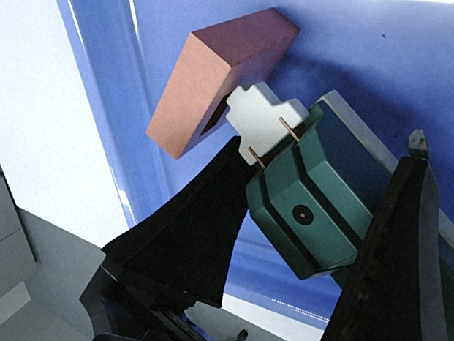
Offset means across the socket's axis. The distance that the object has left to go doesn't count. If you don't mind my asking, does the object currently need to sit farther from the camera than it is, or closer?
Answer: farther
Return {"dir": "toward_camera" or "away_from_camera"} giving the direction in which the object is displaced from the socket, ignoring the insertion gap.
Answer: {"dir": "toward_camera"}
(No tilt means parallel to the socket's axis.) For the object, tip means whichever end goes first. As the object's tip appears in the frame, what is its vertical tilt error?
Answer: Tip tilted up
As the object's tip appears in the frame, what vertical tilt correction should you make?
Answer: Tip tilted down
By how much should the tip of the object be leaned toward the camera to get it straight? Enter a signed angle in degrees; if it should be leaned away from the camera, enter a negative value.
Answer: 3°
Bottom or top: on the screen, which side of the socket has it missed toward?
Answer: top
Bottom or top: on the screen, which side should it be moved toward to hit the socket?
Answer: bottom
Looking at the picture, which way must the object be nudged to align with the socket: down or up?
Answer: Down
